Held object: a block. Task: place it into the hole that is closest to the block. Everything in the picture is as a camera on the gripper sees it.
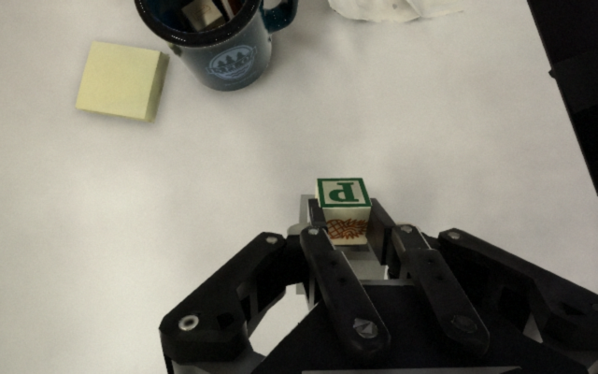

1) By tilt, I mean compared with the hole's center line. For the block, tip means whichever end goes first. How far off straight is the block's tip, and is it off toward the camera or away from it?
15°, away from the camera
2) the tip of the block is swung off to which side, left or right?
left
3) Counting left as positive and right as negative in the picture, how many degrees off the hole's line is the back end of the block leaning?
-2°
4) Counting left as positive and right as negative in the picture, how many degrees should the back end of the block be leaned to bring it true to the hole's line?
2°
